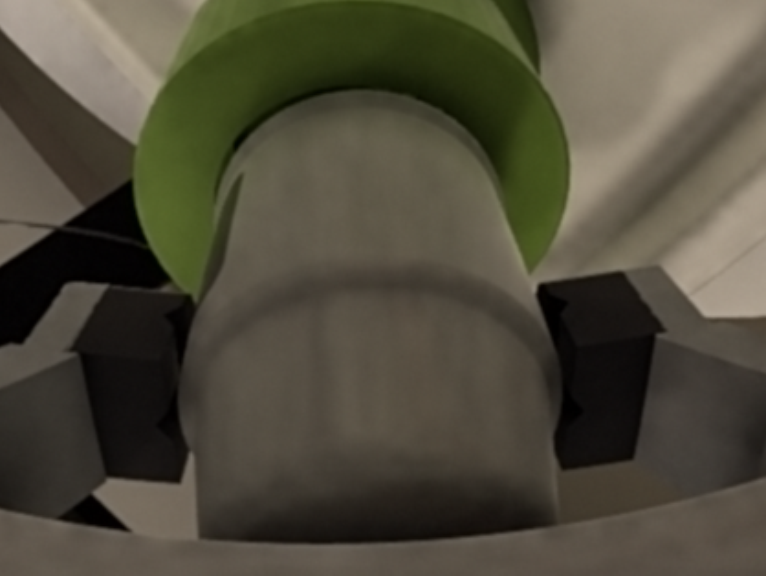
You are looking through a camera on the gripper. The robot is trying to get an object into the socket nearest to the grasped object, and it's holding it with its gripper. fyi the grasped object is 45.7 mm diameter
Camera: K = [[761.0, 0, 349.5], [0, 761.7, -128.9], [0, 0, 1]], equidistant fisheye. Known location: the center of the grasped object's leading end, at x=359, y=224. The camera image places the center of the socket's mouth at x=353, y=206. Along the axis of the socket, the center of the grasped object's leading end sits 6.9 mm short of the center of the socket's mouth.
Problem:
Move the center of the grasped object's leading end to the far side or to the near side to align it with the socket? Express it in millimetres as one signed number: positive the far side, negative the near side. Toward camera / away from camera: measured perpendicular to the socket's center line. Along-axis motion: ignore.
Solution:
+1.3

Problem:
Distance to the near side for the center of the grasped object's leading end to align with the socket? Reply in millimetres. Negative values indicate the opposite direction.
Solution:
-1.3
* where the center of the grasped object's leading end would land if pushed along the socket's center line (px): x=358, y=200
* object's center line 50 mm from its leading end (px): x=371, y=420

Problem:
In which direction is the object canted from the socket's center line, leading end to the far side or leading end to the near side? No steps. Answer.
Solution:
far side

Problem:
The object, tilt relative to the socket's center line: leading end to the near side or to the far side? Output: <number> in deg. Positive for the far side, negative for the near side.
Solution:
+12
